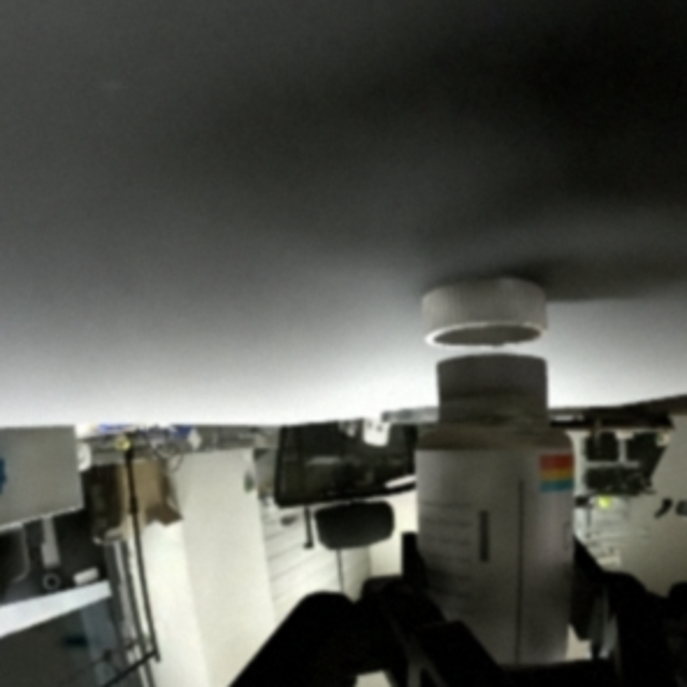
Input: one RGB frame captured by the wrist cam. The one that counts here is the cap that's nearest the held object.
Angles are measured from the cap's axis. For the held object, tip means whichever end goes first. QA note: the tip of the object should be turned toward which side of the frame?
Left

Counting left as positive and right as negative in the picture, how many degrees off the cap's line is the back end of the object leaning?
2°

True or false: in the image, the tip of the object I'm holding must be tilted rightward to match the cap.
False
